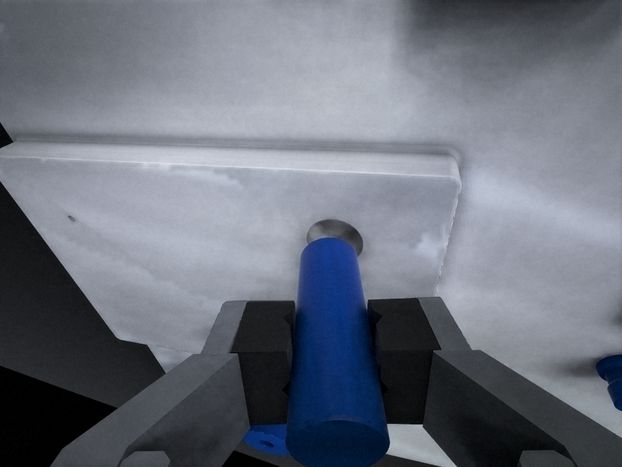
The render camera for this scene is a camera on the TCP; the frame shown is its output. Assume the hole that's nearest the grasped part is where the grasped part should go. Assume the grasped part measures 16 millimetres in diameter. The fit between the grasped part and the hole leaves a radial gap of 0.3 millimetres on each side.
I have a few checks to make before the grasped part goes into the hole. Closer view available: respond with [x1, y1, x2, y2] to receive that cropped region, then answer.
[110, 87, 490, 467]
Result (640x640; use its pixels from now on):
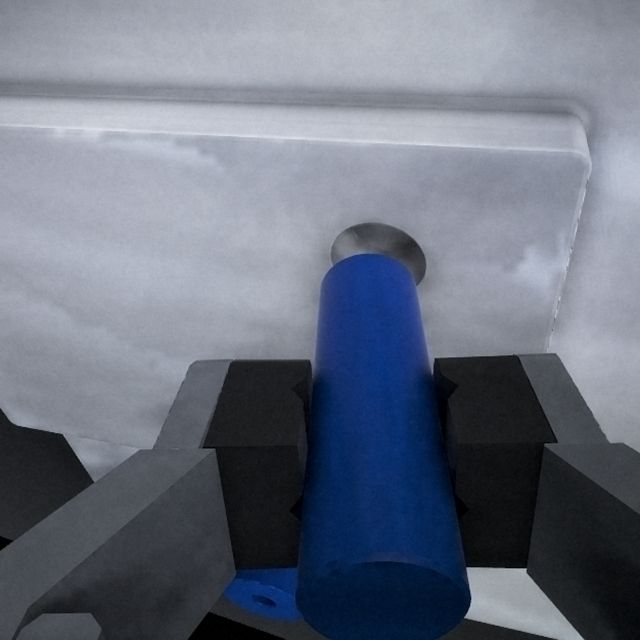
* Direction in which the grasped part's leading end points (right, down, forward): [0.02, -0.51, 0.86]
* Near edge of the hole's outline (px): (387, 225)
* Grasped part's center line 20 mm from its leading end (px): (372, 379)
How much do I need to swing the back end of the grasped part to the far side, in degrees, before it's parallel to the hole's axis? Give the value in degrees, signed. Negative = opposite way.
11
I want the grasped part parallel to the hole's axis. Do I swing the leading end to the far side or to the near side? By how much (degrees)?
11 degrees to the near side
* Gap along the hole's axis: 7.9 mm
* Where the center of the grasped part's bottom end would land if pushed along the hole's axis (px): (376, 262)
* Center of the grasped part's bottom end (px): (368, 293)
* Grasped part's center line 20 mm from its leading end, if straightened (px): (340, 391)
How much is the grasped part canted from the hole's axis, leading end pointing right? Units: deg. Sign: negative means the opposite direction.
-11
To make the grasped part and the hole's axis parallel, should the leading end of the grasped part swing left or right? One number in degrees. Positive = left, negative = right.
-11
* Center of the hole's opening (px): (377, 262)
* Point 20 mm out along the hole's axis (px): (353, 348)
